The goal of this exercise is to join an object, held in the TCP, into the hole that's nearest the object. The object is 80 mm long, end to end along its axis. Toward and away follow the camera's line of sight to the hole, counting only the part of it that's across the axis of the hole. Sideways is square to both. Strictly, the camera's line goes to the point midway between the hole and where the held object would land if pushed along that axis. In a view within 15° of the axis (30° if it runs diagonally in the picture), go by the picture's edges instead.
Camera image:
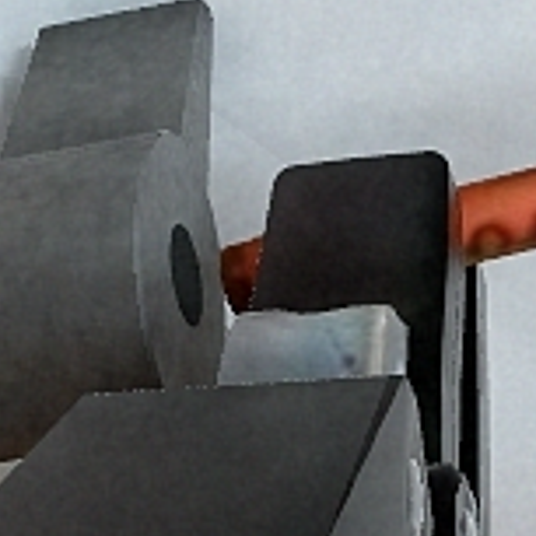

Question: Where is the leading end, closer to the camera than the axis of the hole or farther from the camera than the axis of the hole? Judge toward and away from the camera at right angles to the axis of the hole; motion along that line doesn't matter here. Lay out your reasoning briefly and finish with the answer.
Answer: Leading end at (229,283), hole at (186,274)
Gap along the axis ≈ 4.2 mm
Pushed straight in, it lands at (197,288)
Its miss has a component of 8.9 px farther from the camera
Scale that way ≈ 2.39 px/mm
Offset = 8.9 / 2.39 = 3.7 mm
=> Farther

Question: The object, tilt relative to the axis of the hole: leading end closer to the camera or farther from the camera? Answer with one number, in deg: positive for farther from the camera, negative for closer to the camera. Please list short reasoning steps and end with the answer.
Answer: If it were straight, the object would be seen about 75° from end-on
It's seen about 76° from end-on
Its rear end leans 76 - 75 = 1° farther from the camera, so its leading end points closer to the camera
=> -1

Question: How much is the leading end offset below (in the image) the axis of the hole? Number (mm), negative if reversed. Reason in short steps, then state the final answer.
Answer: Leading end at (229,283), hole at (186,274)
Gap along the axis ≈ 4.2 mm
Pushed straight in, it lands at (197,288)
Its miss has a component of 15.6 px down in the image
Scale that way ≈ 8.9 px/mm
Offset = 15.6 / 8.9 = 1.8 mm
=> 1.8

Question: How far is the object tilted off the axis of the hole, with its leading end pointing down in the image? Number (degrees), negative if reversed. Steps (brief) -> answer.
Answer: Leading end at (229,283)
30 mm back along its center line: (467,224)
If it were straight, that would be at (471,244)
The difference has a component of 20.1 px up in the image
At about 9.05 px/mm, that's 20.1 / 9.05 = 2.2 mm
Its rear end leans asin(2.2 / 30) = 4° that way, so its leading end points down in the image
=> 4

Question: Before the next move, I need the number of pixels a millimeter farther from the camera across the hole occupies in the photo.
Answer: 2.4

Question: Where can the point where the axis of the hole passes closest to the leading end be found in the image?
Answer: (219,269)
